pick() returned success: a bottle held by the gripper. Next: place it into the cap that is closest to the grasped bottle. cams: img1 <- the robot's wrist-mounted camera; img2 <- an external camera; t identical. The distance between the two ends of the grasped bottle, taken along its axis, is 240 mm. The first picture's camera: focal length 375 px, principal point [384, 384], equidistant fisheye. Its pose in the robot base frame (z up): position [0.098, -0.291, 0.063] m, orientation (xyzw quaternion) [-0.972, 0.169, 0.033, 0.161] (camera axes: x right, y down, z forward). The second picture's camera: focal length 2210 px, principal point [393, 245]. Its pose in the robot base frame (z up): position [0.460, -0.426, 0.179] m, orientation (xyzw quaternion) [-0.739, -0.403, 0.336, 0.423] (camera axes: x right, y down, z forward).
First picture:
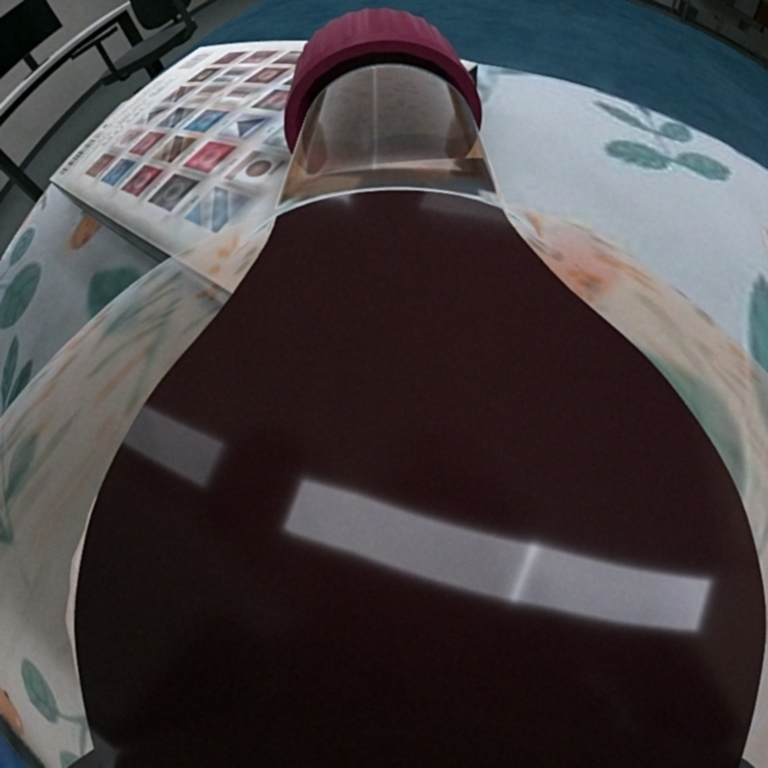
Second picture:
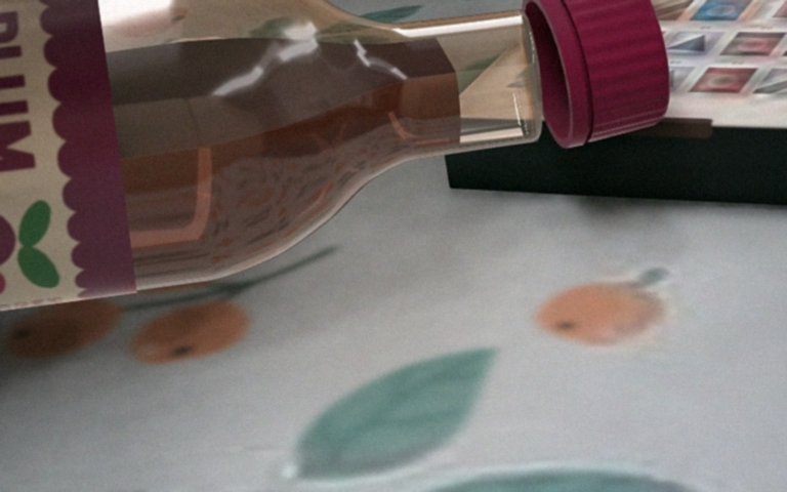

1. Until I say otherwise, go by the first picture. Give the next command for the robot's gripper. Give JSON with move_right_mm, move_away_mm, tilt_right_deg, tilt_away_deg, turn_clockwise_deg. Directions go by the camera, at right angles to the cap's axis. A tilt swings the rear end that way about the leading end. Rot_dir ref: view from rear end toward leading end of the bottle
{"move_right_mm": -0.3, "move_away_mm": 0.0, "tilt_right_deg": 4, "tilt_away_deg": 6, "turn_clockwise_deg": 0}
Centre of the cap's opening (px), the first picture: [384, 127]
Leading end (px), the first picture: [389, 140]
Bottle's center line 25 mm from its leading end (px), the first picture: [394, 262]
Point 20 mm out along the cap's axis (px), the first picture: [400, 216]
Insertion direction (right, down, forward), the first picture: [-0.10, -0.95, 0.30]
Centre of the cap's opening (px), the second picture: [547, 70]
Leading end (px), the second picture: [528, 75]
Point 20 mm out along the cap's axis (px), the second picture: [447, 95]
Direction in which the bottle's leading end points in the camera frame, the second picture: [0.98, -0.13, 0.12]
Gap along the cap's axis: 3.9 mm
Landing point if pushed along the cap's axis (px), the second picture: [548, 70]
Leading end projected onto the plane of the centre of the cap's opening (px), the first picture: [386, 126]

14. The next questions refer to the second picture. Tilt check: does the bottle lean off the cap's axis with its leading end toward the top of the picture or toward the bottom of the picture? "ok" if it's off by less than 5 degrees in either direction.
Down

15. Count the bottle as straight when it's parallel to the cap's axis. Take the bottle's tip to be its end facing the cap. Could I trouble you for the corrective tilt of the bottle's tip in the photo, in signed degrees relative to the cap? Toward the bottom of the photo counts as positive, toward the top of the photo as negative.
-6.8°

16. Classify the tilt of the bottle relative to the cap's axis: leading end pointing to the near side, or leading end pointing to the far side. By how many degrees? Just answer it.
1.6 degrees to the near side

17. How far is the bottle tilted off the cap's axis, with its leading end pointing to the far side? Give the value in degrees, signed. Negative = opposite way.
-1.6
